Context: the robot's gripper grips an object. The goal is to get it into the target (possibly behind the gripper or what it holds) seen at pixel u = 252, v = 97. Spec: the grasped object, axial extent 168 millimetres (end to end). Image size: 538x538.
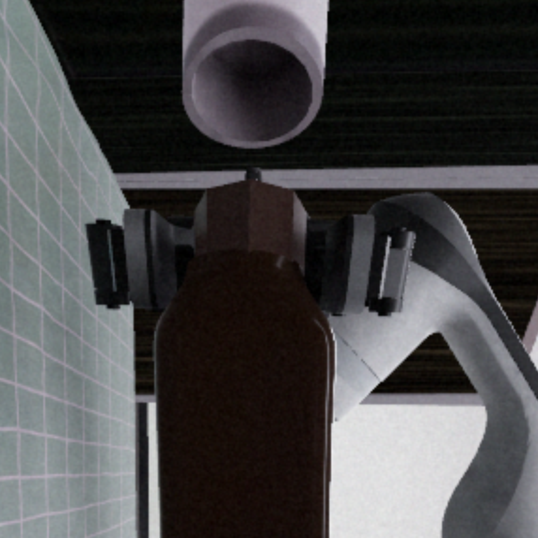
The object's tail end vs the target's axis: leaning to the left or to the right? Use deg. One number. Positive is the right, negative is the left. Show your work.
Leading end at (250, 211)
50 mm back along its center line: (248, 400)
If it were straight, that would be at (246, 399)
The difference has a component of 1.6 px to the right
At about 3.41 px/mm, that's 1.6 / 3.41 = 0.5 mm
Its tail end leans asin(0.5 / 50) = 1° that way, so its leading end points to the left
Answer: 1

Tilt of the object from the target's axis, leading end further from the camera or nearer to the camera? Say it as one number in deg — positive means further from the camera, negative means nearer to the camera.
-3

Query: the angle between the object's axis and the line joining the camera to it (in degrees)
65

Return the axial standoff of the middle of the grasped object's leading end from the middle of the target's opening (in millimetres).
27.8

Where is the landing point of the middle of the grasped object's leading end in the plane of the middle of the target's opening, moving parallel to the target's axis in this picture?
(252, 96)

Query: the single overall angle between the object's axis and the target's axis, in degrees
3
